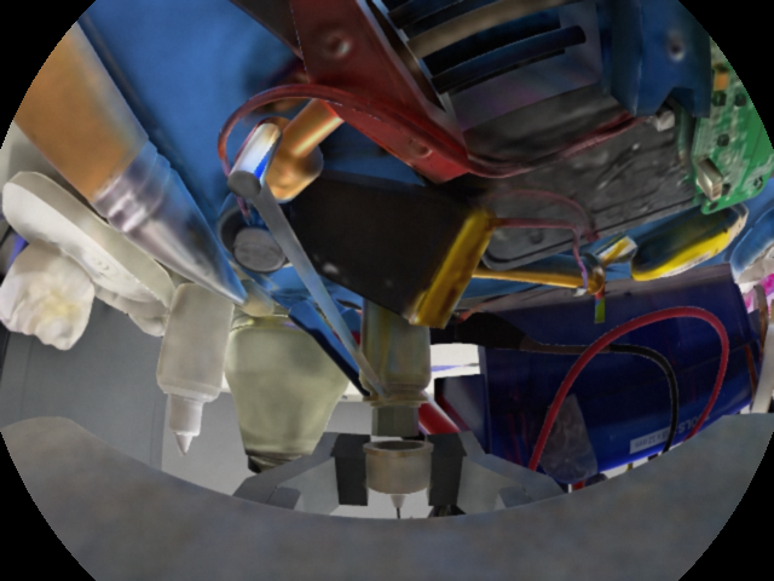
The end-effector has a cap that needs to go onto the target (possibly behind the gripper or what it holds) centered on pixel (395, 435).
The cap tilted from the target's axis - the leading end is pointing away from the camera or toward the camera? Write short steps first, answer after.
Leading end at x=398, y=445
20 mm back along its center line: x=397, y=508
If it were straight, that would be at x=397, y=511
The difference has a component of 1.8 px away from the camera
At about 0.97 px/mm, that's 1.8 / 0.97 = 1.9 mm
Its tail end leans asin(1.9 / 20) = 5° that way, so its leading end points toward the camera
Final answer: toward

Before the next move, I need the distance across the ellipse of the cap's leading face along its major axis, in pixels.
70 px

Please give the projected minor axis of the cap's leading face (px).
12 px

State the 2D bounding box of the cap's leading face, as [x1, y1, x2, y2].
[362, 440, 433, 451]

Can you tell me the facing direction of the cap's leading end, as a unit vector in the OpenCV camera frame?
[0.00, -0.93, 0.37]

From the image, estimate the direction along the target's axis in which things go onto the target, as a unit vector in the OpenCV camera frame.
[0.01, -0.89, 0.45]

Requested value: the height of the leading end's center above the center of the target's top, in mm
2.5 mm

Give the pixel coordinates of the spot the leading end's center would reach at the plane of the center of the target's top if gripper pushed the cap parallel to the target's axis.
x=398, y=436
